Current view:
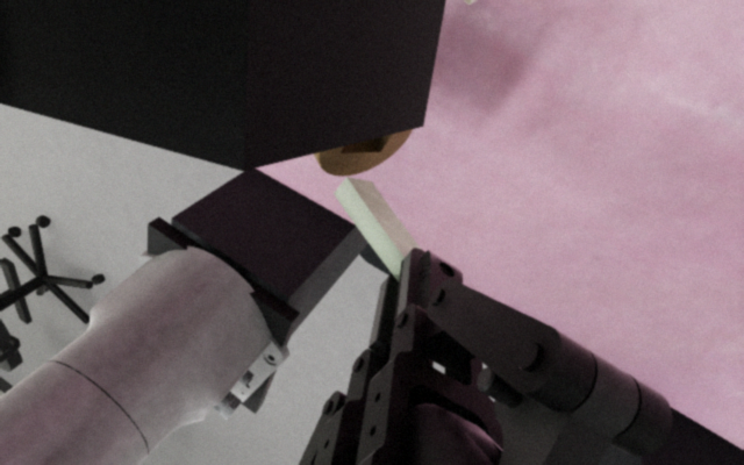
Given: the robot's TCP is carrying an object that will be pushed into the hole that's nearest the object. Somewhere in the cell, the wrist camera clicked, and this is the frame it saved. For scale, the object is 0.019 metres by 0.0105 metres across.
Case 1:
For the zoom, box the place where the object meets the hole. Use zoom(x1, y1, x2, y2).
zoom(260, 100, 470, 310)
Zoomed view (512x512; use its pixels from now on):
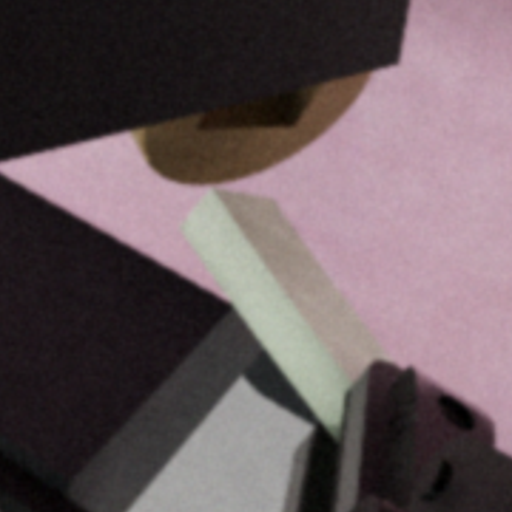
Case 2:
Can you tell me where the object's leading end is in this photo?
[227, 212]
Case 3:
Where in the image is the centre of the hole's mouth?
[264, 98]
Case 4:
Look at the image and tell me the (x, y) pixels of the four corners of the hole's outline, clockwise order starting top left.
[231, 67], [333, 67], [294, 126], [194, 130]
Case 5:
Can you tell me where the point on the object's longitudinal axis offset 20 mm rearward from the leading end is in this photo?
[289, 292]
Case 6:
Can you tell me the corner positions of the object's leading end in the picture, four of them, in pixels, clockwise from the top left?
[211, 187], [273, 198], [241, 235], [178, 227]
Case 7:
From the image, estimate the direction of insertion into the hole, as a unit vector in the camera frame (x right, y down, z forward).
[-0.47, -0.80, 0.37]
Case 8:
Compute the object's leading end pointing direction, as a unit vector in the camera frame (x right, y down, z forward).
[-0.56, -0.74, 0.38]
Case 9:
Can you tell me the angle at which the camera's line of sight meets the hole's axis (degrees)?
58
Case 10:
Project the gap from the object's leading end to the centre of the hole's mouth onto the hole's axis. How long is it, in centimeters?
1.57 cm
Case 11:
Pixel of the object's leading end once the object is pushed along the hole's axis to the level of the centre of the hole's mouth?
[188, 147]
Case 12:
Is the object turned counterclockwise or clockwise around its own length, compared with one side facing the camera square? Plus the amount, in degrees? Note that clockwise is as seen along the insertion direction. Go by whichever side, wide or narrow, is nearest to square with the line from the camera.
24 degrees counterclockwise
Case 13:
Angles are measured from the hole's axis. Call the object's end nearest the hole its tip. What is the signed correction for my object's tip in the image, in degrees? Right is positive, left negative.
7°
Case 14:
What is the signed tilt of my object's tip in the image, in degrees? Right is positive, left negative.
-7°
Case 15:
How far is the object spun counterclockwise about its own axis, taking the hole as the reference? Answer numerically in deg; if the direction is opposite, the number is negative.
-18
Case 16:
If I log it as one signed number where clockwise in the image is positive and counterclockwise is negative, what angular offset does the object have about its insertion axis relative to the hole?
18°
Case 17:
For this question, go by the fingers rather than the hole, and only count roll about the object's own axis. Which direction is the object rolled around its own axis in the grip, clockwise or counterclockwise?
Clockwise
